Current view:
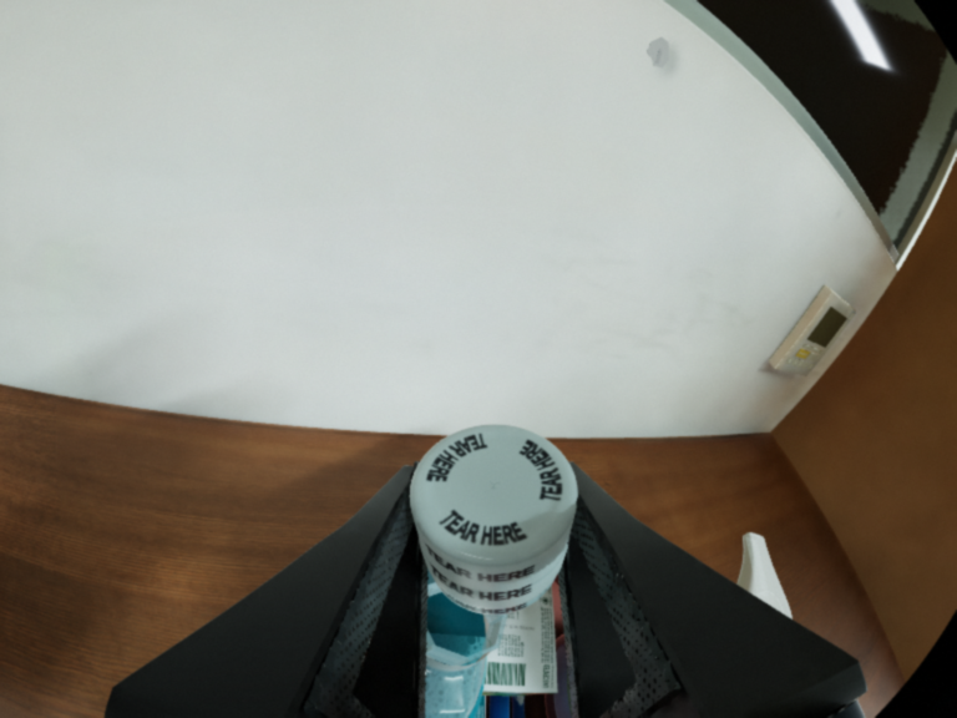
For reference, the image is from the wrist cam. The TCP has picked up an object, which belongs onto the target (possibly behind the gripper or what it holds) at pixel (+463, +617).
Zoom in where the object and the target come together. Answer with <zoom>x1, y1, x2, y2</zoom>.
<zoom>380, 440, 650, 710</zoom>
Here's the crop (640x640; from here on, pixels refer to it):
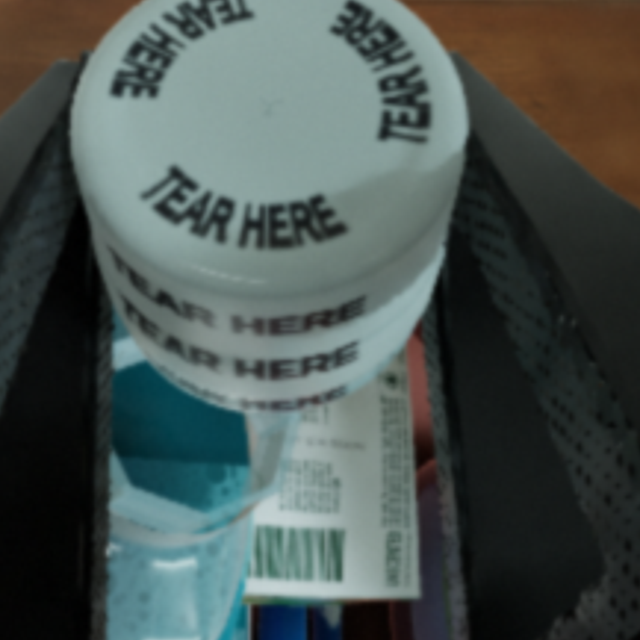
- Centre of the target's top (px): (197, 419)
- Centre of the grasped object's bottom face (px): (270, 272)
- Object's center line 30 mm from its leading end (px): (268, 121)
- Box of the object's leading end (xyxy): [118, 144, 424, 416]
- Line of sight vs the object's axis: 23°
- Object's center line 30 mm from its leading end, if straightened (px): (408, 126)
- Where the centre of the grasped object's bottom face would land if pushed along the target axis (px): (201, 341)

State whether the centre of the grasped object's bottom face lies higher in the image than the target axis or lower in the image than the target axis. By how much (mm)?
Higher, 10.3 mm

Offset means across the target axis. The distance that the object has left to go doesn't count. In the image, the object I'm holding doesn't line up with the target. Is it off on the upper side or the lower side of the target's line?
upper

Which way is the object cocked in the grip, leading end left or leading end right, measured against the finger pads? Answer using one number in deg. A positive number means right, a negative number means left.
0

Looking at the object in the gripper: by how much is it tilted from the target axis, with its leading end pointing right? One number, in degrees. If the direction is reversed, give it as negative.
22

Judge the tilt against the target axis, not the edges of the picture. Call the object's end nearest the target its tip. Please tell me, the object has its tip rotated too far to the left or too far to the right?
Too far to the right.
